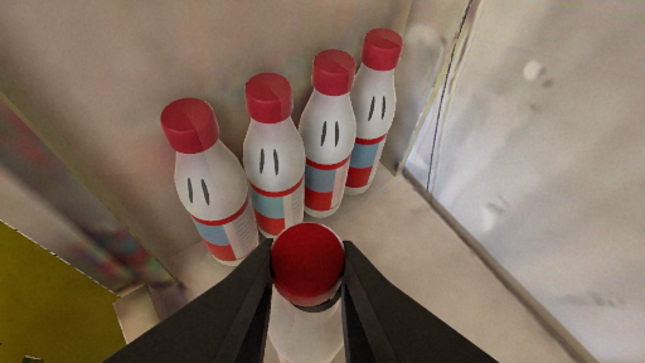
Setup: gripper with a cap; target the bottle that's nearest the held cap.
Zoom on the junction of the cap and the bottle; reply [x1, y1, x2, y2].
[240, 210, 380, 350]
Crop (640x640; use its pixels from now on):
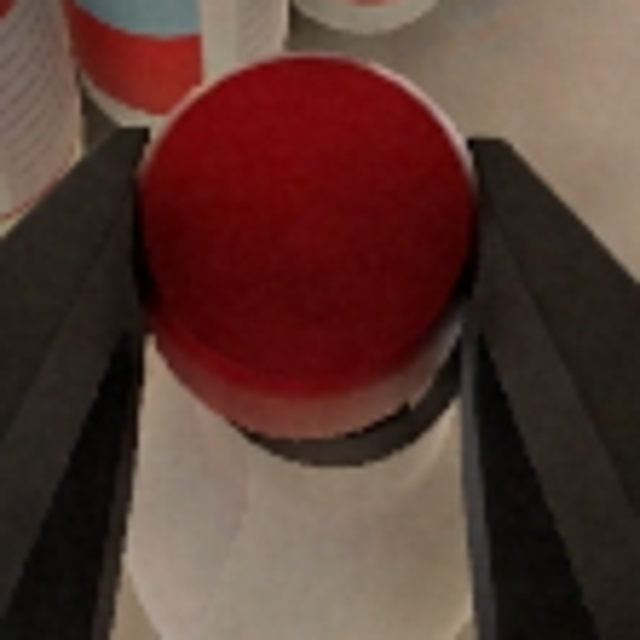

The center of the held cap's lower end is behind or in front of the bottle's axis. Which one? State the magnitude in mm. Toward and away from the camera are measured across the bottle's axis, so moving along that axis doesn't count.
3.6 mm behind

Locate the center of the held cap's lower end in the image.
[305, 265]

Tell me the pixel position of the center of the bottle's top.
[333, 321]

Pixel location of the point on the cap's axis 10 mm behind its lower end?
[306, 228]

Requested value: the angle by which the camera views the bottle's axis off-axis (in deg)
18

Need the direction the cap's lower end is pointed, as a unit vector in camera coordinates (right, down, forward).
[-0.05, 0.49, 0.87]

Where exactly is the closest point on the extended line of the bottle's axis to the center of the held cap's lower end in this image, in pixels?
[334, 314]

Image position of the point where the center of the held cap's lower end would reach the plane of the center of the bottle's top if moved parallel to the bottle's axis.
[304, 272]
